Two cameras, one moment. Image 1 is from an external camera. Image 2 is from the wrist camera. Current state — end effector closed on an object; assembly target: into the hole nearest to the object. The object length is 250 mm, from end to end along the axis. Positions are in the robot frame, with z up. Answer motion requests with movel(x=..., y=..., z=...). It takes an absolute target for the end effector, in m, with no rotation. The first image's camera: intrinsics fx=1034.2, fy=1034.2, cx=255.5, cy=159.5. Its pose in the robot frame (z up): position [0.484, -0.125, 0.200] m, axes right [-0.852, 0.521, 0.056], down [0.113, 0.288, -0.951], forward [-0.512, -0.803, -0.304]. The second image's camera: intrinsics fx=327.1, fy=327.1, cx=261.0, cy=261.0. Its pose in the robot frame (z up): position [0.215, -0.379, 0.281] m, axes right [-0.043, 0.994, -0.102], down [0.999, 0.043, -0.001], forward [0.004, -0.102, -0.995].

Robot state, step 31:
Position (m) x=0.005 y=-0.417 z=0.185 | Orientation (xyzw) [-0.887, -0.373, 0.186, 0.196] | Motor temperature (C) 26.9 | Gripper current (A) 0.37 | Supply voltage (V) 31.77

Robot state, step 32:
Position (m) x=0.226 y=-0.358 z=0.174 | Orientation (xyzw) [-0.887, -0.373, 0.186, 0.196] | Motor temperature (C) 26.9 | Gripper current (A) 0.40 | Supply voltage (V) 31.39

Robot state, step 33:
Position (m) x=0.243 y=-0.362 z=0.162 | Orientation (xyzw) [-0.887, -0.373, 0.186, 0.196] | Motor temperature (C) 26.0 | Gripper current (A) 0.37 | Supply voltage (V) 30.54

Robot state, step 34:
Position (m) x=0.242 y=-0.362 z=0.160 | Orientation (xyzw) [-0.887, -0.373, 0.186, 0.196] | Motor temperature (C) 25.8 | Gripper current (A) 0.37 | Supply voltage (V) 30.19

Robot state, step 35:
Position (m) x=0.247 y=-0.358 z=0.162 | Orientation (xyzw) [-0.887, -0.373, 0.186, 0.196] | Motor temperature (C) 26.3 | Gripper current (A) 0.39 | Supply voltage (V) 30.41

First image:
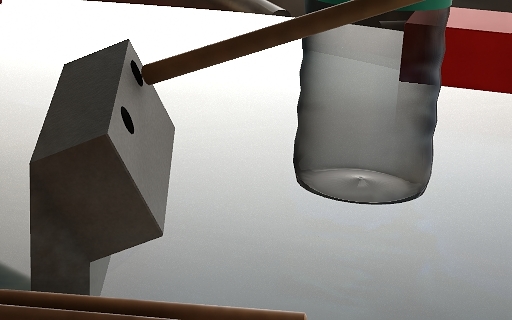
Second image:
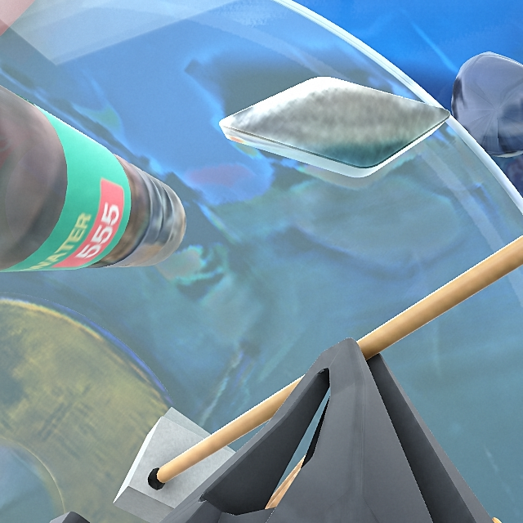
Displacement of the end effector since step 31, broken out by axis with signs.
x=0.242 y=0.059 z=-0.023
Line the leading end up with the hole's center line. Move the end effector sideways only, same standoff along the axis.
movel(x=0.247, y=-0.359, z=0.163)
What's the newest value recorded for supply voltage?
30.41 V
